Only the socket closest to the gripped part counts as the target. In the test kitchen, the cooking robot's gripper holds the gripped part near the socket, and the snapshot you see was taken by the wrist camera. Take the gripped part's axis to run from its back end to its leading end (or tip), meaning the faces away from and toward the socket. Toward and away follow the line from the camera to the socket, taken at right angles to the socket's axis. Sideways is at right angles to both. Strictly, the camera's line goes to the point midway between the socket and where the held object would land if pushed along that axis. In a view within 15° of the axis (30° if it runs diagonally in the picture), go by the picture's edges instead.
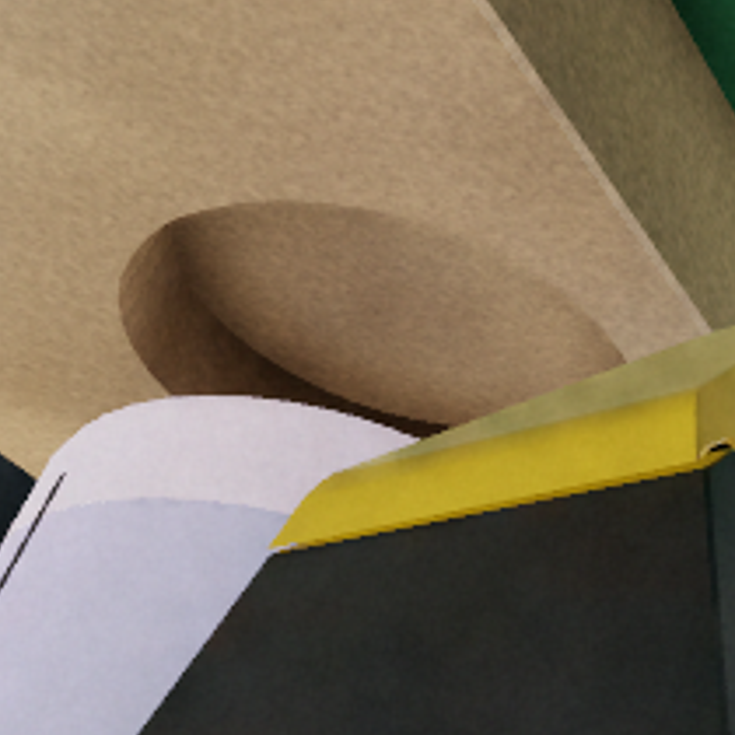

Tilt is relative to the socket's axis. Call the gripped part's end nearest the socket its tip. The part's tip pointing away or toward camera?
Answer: away
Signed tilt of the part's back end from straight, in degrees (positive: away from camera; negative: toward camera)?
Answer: -2°
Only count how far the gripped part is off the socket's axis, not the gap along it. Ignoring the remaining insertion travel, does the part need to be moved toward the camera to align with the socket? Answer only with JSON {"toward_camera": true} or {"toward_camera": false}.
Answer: {"toward_camera": true}
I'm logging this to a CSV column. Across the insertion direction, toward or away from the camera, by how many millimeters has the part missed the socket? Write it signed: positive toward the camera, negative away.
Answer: -11
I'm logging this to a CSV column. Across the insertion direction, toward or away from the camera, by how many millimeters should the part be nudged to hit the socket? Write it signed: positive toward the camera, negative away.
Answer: 11
